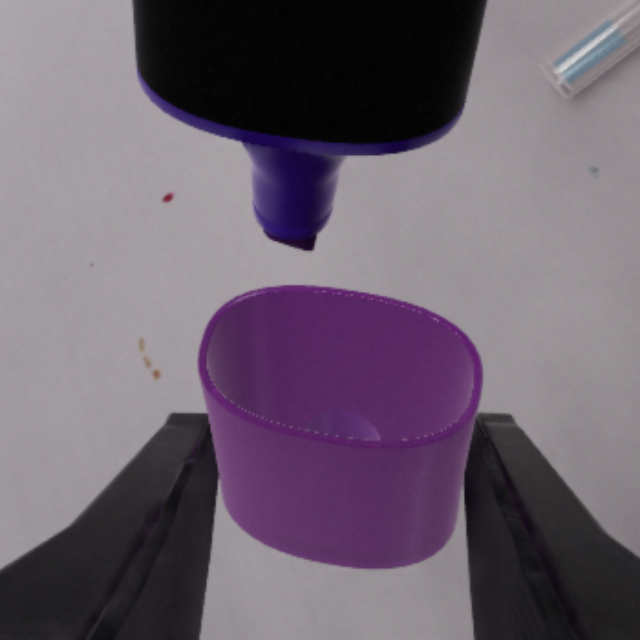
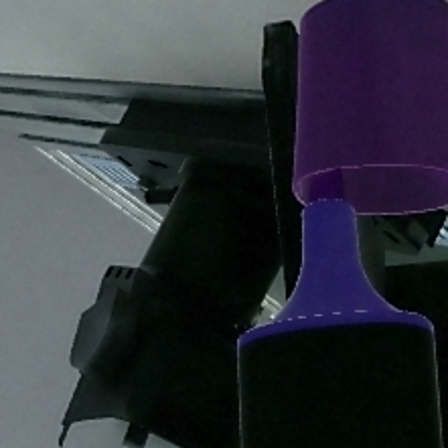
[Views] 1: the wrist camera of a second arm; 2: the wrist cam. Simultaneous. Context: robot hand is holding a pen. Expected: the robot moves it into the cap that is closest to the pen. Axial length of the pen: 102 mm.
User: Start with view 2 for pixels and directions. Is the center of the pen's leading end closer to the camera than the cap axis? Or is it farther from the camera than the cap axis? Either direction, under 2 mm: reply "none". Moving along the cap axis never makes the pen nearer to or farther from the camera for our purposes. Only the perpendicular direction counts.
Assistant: closer
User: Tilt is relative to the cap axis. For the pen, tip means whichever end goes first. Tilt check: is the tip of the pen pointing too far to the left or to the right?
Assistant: left
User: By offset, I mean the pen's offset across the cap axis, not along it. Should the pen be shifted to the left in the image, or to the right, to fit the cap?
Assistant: It should be shifted to the right.
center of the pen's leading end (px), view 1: [290, 245]
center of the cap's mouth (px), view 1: [339, 362]
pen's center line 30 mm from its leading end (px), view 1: [306, 39]
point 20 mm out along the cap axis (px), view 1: [339, 241]
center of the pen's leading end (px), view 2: [326, 170]
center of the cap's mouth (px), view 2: [379, 190]
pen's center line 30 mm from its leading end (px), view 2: [337, 363]
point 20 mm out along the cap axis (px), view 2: [378, 311]
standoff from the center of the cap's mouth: 2.2 mm
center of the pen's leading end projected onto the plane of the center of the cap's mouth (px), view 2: [326, 157]
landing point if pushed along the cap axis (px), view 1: [291, 257]
